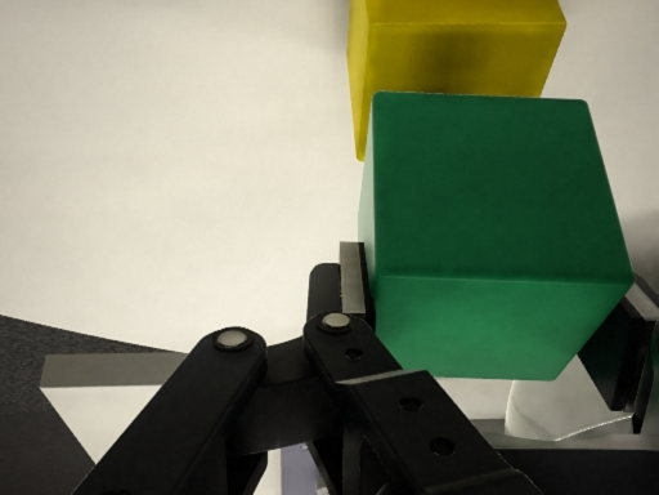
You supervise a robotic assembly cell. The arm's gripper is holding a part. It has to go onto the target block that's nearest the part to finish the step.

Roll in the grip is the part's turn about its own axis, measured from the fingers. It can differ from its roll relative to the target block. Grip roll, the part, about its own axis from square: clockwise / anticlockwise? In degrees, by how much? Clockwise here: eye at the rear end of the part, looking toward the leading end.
clockwise, 1°
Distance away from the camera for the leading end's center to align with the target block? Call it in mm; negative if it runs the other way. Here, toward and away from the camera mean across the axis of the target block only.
-4.2
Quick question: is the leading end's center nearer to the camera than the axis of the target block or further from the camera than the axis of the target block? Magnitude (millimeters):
further, 4.2 mm
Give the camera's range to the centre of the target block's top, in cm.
18.7 cm
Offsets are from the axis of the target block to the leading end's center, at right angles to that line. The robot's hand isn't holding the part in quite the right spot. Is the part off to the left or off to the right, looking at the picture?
It's off to the left.
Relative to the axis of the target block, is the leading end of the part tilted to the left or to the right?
right
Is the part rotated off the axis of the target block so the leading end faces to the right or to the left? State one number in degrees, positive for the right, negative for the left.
4
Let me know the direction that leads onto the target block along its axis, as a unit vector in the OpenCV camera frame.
[-0.05, -0.81, 0.58]
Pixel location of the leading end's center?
(459, 162)
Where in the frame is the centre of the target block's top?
(452, 101)
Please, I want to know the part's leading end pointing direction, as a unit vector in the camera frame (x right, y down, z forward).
[0.02, -0.83, 0.55]
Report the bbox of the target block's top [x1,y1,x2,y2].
[356, 22, 570, 164]
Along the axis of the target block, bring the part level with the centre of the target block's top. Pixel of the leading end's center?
(449, 113)
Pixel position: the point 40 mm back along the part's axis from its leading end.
(475, 297)
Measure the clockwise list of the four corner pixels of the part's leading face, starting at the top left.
(372, 86), (589, 96), (527, 222), (357, 215)
